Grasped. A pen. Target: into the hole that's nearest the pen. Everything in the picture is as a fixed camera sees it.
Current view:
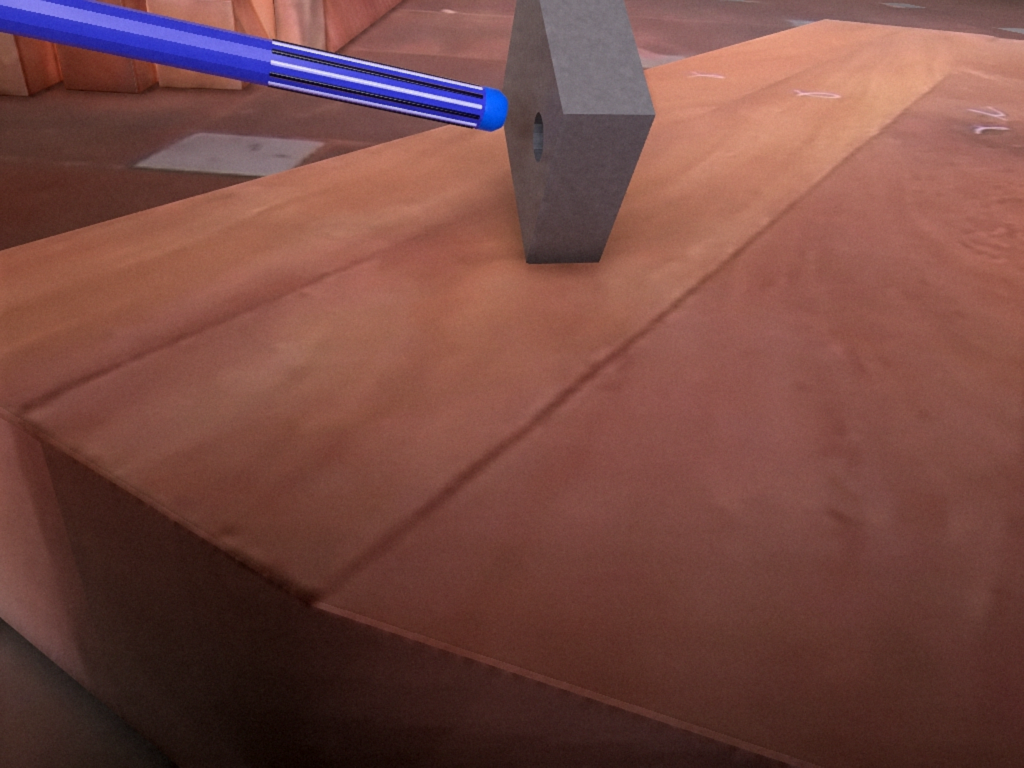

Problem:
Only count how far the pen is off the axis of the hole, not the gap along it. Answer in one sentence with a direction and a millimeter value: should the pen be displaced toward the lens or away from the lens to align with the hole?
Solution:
It should be displaced 1.5 mm away from the lens.
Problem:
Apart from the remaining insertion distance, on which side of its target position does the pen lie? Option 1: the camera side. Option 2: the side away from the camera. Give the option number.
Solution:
1
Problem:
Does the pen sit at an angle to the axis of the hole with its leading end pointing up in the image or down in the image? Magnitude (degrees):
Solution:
down, 10°
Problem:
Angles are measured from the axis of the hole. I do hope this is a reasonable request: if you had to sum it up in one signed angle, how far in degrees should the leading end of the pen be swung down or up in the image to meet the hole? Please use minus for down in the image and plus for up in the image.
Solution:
+10°
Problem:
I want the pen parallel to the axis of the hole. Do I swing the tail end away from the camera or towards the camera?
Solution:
away
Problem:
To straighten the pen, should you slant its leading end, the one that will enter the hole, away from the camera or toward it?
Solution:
toward
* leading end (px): [502, 112]
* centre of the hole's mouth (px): [538, 137]
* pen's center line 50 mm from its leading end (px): [176, 43]
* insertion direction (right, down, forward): [0.98, -0.05, 0.18]
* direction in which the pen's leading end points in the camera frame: [0.94, 0.09, 0.34]
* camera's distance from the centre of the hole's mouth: 14.5 cm
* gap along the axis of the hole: 6.4 mm
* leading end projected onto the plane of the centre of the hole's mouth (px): [540, 113]
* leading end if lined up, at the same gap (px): [501, 137]
